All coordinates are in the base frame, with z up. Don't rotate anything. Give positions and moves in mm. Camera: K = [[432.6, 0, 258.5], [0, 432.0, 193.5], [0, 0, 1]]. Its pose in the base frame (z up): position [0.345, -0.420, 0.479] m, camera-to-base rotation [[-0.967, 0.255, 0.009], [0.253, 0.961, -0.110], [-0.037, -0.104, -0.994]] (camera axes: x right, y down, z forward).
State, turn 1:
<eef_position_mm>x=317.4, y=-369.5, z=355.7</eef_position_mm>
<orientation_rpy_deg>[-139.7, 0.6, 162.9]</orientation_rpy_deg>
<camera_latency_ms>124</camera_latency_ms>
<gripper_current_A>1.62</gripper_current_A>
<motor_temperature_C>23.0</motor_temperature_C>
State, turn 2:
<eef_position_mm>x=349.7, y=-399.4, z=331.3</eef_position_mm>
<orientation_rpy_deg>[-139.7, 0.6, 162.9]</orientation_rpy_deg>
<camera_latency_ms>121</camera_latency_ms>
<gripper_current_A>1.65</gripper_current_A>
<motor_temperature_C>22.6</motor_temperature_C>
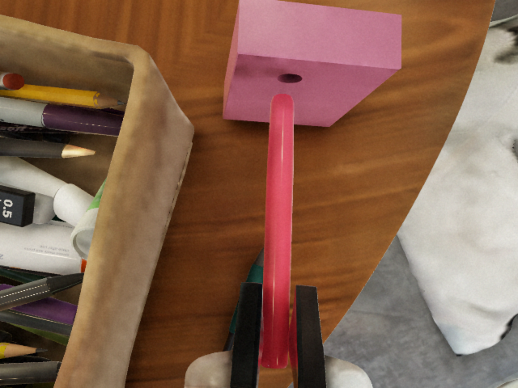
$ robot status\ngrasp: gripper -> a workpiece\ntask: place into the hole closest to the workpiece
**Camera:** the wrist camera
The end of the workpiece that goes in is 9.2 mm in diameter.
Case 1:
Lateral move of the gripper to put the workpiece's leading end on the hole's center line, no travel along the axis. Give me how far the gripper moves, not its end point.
x=-2.6, y=0.8, z=-8.8
